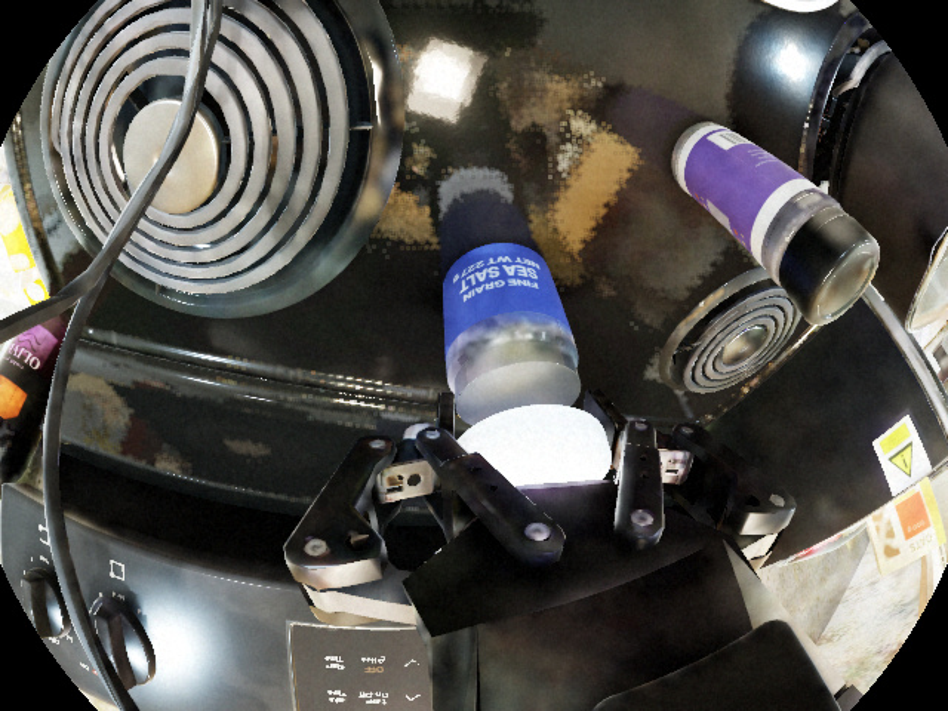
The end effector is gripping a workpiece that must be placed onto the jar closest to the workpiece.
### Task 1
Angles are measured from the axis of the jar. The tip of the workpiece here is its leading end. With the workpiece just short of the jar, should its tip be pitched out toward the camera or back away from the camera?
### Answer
Out toward the camera
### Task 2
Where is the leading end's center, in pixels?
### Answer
[529, 456]
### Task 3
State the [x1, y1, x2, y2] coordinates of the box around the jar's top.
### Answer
[456, 362, 581, 431]
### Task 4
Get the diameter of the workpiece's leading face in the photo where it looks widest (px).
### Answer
157 px
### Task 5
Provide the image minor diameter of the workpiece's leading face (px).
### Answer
86 px
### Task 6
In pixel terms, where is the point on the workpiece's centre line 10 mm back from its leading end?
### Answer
[532, 477]
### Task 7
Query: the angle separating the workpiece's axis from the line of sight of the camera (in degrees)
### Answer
57°
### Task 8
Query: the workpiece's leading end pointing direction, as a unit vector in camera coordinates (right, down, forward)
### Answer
[-0.05, -0.64, 0.77]
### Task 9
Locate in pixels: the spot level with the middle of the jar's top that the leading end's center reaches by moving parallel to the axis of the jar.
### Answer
[518, 402]
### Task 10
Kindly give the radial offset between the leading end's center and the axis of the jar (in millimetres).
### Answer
1 mm
